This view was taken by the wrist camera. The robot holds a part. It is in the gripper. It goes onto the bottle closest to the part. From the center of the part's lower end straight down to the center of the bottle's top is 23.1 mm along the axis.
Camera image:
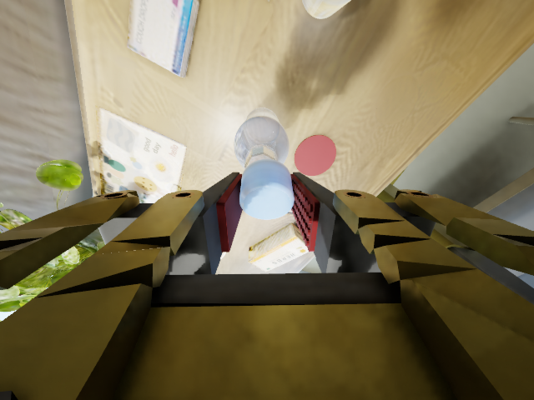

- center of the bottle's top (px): [261, 168]
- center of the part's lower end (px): [266, 179]
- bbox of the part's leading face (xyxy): [241, 158, 290, 196]
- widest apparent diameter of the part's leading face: 49 px
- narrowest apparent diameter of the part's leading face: 38 px
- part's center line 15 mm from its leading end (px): [266, 195]
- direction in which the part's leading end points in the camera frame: [-0.02, -0.73, 0.68]
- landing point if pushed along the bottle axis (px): [265, 166]

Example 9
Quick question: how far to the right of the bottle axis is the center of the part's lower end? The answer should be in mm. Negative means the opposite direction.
3.6

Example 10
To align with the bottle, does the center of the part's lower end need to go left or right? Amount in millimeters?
left, 3.6 mm

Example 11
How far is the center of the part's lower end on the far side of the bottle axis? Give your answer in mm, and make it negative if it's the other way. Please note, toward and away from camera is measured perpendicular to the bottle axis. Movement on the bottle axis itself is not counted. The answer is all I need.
-2.2

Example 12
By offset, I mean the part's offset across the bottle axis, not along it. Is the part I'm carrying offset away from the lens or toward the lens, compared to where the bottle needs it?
It's offset toward the lens.

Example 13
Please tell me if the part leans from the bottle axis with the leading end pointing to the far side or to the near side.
near side

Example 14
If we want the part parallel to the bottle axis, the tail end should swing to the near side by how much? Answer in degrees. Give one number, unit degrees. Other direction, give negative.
13
